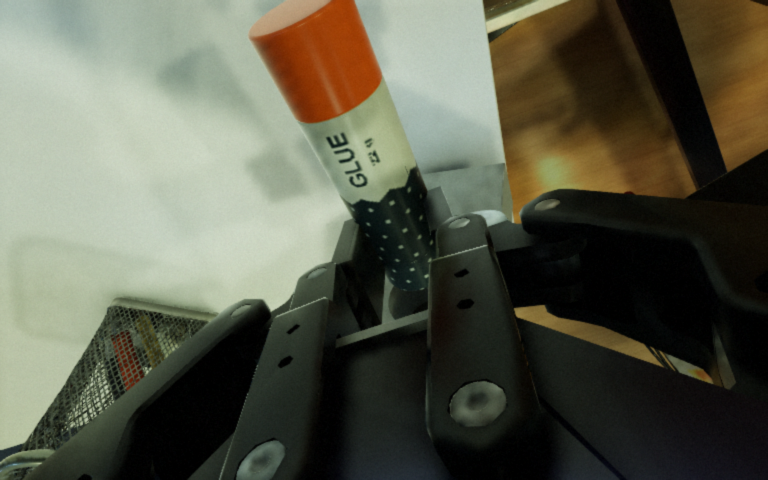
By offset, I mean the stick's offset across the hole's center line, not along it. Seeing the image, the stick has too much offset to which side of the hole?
The right
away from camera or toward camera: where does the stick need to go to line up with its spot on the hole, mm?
away from camera, 5 mm
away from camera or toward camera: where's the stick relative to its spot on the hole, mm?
toward camera, 5 mm
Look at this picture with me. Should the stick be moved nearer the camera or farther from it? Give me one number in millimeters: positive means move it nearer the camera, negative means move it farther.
-5 mm
